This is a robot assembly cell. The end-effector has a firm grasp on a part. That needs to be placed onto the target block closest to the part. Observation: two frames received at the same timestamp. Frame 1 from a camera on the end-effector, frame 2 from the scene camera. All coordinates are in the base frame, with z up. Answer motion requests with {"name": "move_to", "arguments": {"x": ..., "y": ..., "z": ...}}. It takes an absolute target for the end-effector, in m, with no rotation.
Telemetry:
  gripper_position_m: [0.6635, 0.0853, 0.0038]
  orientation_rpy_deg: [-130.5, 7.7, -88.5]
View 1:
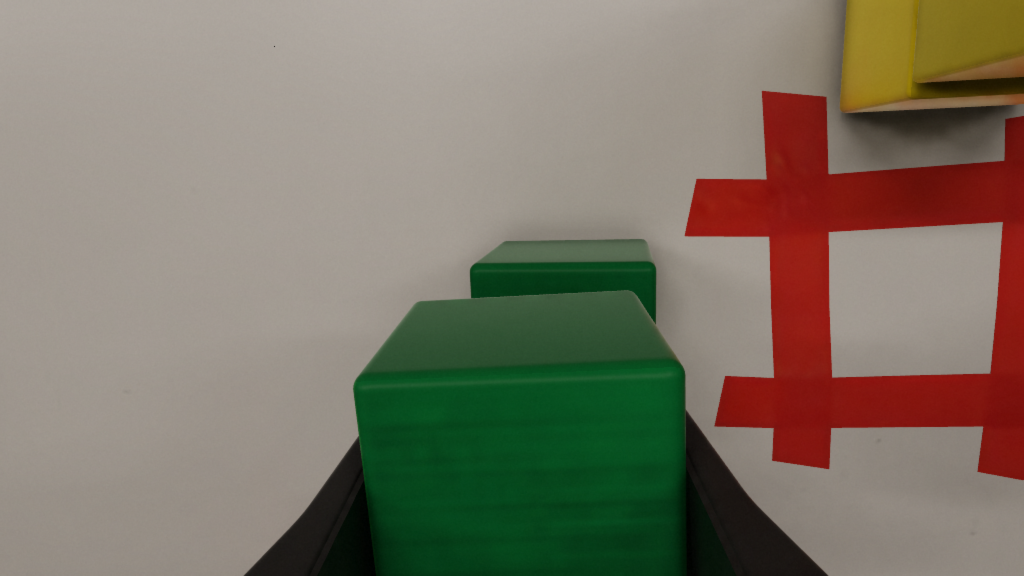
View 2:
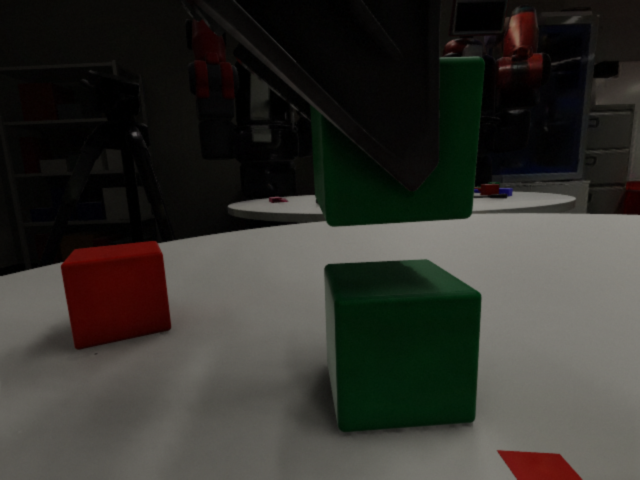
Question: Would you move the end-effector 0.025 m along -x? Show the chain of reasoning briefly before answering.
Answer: Now at [0.6635, 0.0853, 0.0038]
Move by [-0.0250, 0.0000, 0.0000]
x: 0.6635 - 0.0250 = 0.6385
y: 0.0853 + 0.0000 = 0.0853
z: 0.0038 + 0.0000 = 0.0038
So: {"name": "move_to", "arguments": {"x": 0.6385, "y": 0.0853, "z": 0.0038}}
